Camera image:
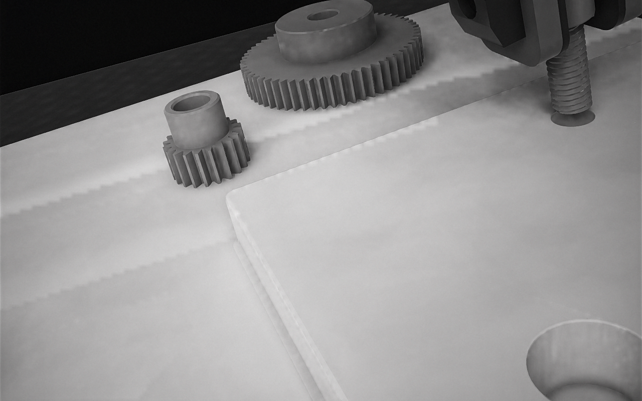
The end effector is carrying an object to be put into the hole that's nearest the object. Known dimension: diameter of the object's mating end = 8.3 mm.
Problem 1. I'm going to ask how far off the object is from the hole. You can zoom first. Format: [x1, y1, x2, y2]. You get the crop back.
[502, 20, 642, 160]
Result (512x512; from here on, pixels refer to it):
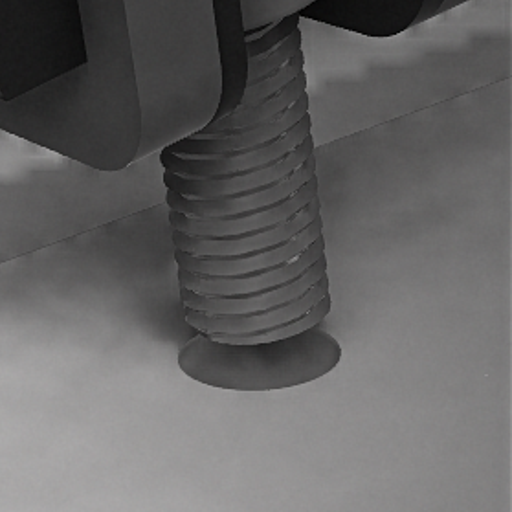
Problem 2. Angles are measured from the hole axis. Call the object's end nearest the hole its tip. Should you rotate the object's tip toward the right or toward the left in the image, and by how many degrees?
Toward the left, 6.2°
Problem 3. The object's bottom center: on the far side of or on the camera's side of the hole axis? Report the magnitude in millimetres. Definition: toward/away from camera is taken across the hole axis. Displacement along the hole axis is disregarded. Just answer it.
0 mm
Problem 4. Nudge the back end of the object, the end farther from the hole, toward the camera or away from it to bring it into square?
Away from it
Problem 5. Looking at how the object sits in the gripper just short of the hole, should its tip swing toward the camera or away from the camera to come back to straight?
Its tip should swing 3.2° toward the camera.
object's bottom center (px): (256, 311)
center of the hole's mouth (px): (258, 353)
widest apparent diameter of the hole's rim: 159 px
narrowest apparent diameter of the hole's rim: 68 px
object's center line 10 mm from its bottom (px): (236, 160)
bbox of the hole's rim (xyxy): [179, 319, 338, 387]
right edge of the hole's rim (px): (340, 349)
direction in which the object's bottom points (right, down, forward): [0.31, 0.80, 0.52]
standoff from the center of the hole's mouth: 3 mm
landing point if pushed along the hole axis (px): (256, 349)
